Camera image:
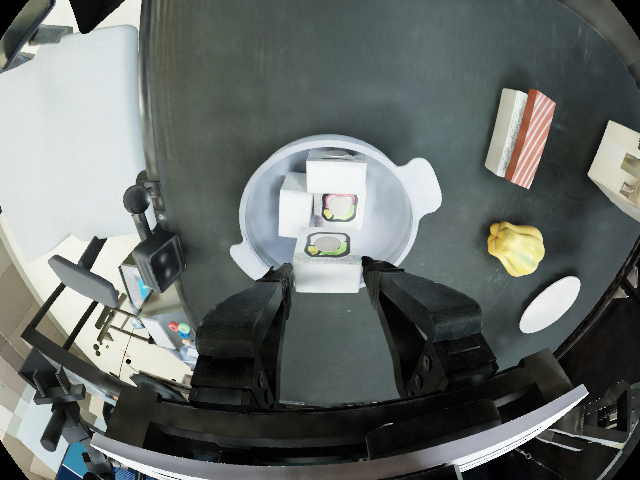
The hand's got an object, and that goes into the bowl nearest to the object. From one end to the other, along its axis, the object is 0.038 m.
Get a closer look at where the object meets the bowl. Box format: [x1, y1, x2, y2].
[110, 60, 440, 390]
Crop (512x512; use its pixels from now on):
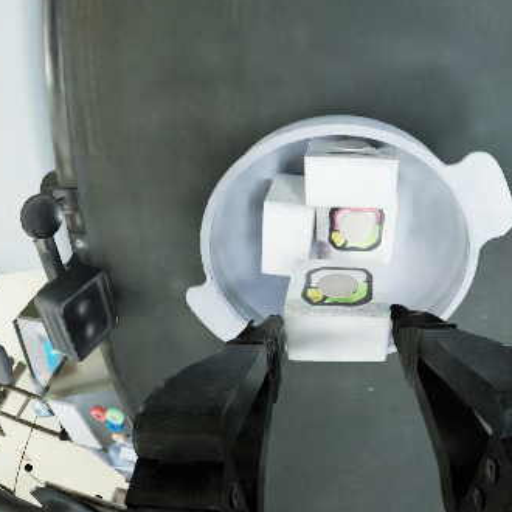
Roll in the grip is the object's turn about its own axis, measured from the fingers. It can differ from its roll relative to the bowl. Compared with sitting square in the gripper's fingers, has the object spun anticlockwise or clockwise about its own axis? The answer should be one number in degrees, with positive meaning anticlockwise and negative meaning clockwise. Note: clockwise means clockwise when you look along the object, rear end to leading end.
0.1
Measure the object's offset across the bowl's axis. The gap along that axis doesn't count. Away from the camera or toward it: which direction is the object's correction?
Toward the camera.
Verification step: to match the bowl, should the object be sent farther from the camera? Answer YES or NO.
NO
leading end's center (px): [338, 280]
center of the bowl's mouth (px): [339, 263]
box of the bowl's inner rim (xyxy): [210, 134, 469, 355]
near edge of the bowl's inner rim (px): [341, 131]
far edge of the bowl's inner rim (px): [338, 356]
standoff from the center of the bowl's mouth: 1.6 mm
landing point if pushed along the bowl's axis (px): [338, 278]
